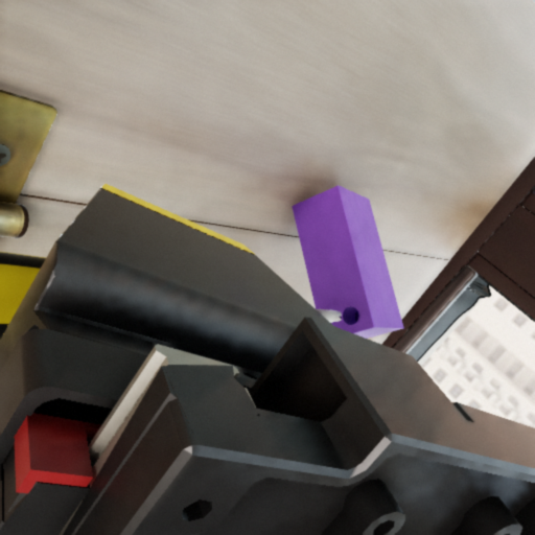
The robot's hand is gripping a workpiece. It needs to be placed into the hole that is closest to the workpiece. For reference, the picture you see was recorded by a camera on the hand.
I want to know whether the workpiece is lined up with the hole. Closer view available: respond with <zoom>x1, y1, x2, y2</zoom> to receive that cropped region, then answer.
<zoom>280, 260, 390, 370</zoom>
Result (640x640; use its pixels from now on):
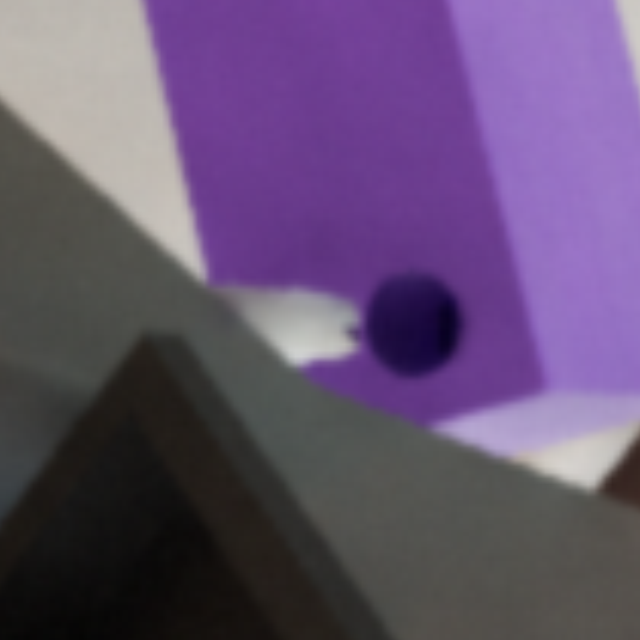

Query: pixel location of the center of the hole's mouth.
(412, 323)

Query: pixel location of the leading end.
(350, 328)

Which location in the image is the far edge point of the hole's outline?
(364, 321)

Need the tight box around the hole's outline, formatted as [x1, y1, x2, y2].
[364, 270, 461, 377]

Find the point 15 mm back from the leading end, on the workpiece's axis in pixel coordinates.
(254, 323)

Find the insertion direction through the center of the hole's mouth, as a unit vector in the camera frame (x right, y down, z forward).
[0.57, 0.10, 0.82]

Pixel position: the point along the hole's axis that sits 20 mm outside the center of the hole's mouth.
(288, 315)

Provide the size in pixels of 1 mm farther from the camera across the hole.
11.7

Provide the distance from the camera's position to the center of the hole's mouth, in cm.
26.7 cm

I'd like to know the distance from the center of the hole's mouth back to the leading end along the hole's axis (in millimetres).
13.2 mm
